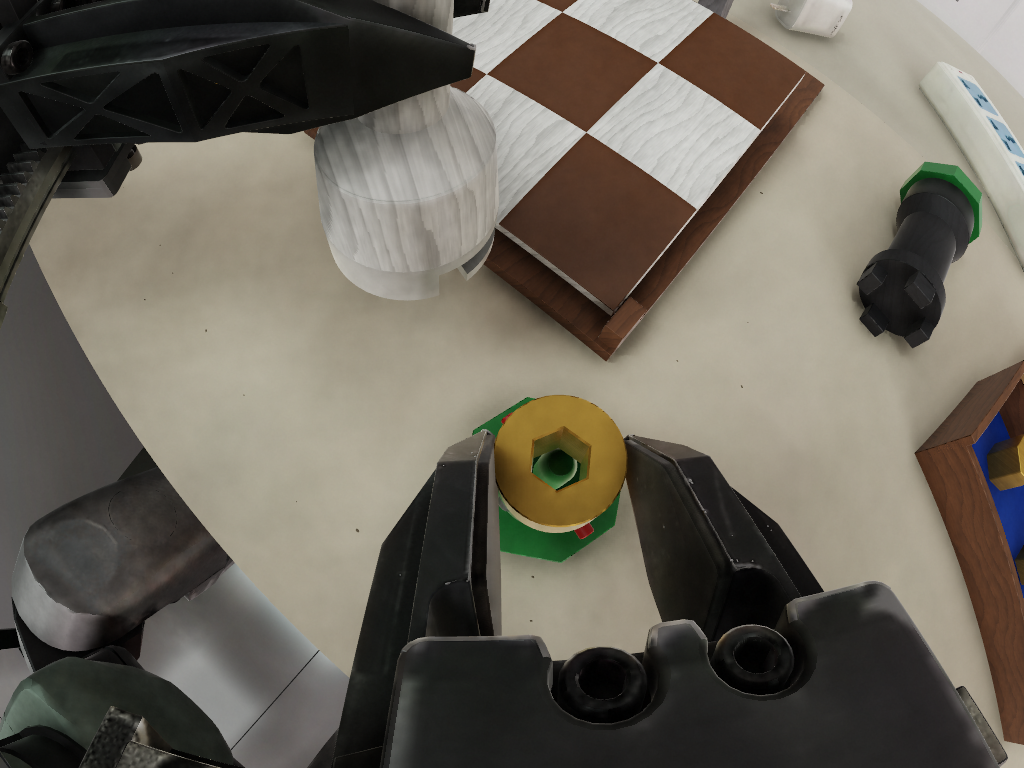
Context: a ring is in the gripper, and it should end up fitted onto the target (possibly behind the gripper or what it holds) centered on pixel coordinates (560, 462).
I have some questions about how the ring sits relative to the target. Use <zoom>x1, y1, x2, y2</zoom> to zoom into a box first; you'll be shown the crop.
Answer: <zoom>420, 390, 620, 590</zoom>
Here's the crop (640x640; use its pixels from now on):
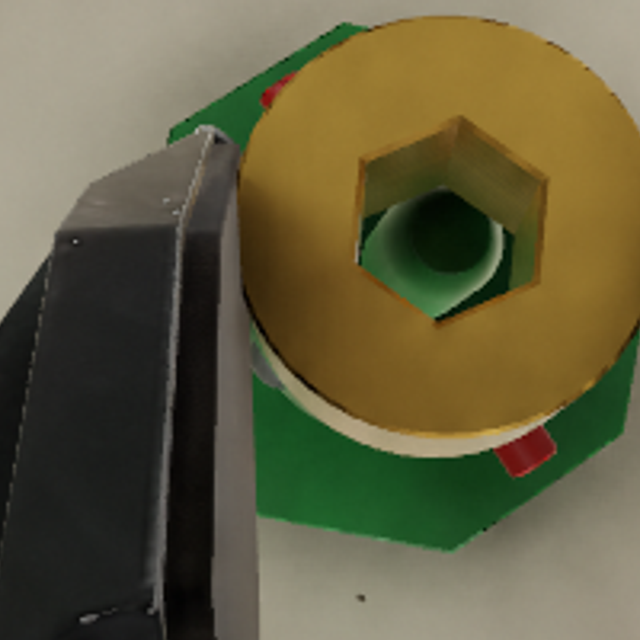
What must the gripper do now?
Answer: Swing the ring's tail end 6° right and 2° toward the bottom of the picture, pivoting on its leading end. Shift the ring 0.002 m right and 0.003 m toward the top of the picture. Then push it straight on.
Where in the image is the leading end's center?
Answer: [433, 271]
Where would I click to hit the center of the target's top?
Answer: [449, 232]
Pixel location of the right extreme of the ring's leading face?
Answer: [619, 266]
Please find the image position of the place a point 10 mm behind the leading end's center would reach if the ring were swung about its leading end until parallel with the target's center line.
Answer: [458, 249]
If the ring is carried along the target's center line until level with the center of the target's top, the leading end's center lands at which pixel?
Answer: [428, 275]
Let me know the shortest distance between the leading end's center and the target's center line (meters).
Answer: 0.003 m
